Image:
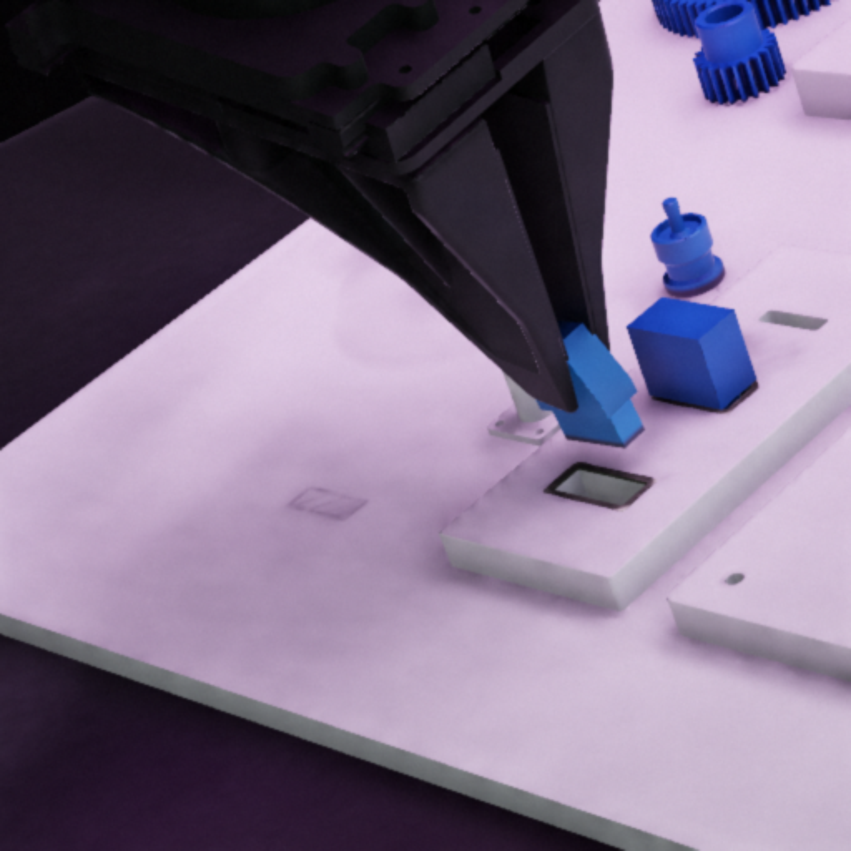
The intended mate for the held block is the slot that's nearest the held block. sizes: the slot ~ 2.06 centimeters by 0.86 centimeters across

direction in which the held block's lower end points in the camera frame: [0.42, 0.80, 0.43]
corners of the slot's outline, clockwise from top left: (550, 489), (577, 466), (648, 482), (621, 506)
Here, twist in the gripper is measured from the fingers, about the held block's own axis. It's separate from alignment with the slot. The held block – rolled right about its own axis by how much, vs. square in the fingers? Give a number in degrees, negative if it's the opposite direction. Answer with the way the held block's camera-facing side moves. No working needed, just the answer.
-1.1
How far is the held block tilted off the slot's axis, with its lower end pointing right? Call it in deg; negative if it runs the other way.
6.2
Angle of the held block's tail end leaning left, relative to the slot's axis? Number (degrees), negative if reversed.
6.2
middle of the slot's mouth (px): (599, 485)
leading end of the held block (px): (605, 434)
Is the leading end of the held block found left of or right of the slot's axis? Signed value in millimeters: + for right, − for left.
4.8
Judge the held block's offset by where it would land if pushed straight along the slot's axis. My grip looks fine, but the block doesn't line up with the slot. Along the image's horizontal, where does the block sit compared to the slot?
To the right of it.
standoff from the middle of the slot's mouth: 5.2 mm
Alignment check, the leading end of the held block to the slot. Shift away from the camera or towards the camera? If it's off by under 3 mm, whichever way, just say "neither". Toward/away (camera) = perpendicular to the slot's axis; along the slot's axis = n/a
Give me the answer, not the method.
towards
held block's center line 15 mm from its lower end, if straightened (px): (584, 374)
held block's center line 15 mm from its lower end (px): (576, 376)
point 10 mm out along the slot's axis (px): (584, 446)
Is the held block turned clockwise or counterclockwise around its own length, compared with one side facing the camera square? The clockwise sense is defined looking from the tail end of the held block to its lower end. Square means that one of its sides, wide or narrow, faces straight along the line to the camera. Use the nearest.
counterclockwise
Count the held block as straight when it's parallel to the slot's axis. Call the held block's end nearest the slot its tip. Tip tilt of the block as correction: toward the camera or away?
As correction, the tip should be tilted 1.9° away from the camera.
